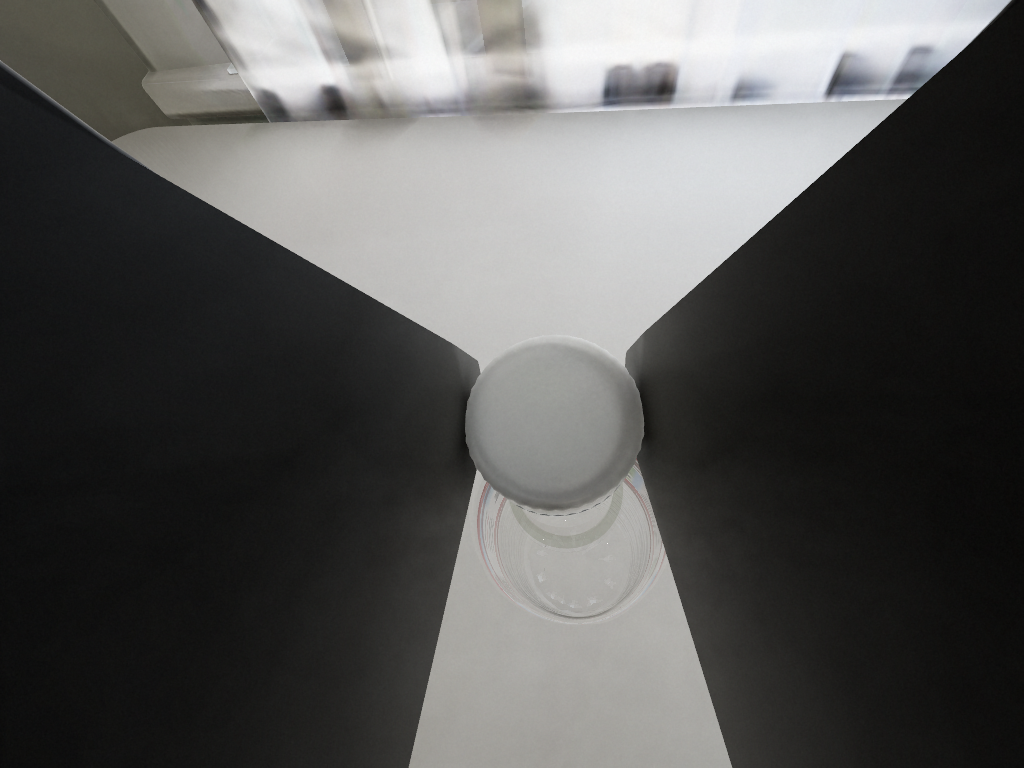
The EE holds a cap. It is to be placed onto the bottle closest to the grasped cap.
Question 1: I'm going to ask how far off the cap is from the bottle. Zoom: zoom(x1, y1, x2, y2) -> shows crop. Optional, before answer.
zoom(370, 340, 640, 610)
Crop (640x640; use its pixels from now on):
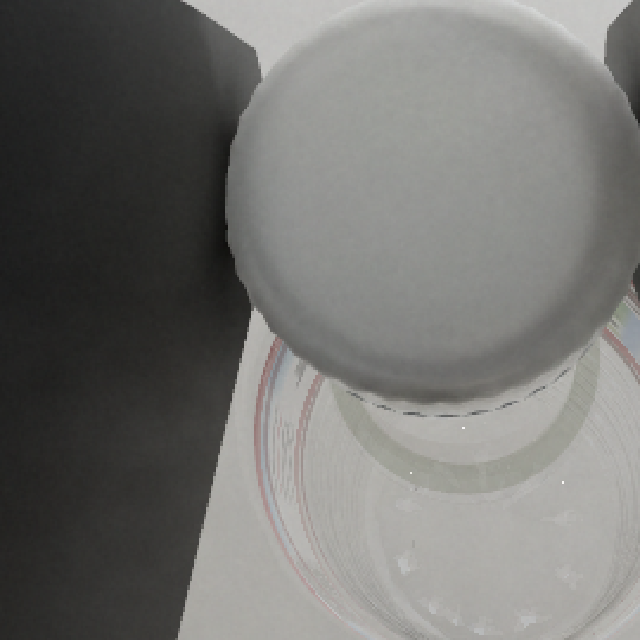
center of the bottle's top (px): [460, 348]
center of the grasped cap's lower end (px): [440, 226]
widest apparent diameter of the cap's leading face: 369 px
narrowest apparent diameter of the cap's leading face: 363 px
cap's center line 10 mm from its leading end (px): [435, 196]
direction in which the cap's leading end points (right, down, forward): [0.13, 0.31, 0.94]
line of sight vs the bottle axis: 14°
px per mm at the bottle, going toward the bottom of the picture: 9.2
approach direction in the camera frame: [0.14, 0.44, 0.89]
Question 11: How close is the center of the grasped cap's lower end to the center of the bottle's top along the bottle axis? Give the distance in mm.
Unclear from nearly end-on: about 36 to 49 mm. A side view would settle it.
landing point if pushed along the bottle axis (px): [458, 347]
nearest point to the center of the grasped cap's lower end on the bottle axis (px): [443, 226]
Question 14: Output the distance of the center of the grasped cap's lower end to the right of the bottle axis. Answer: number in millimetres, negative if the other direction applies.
-0.3
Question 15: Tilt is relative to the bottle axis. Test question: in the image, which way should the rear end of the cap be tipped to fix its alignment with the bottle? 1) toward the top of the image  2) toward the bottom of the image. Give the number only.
1
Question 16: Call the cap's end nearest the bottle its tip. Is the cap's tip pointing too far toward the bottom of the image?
No
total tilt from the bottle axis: 8°
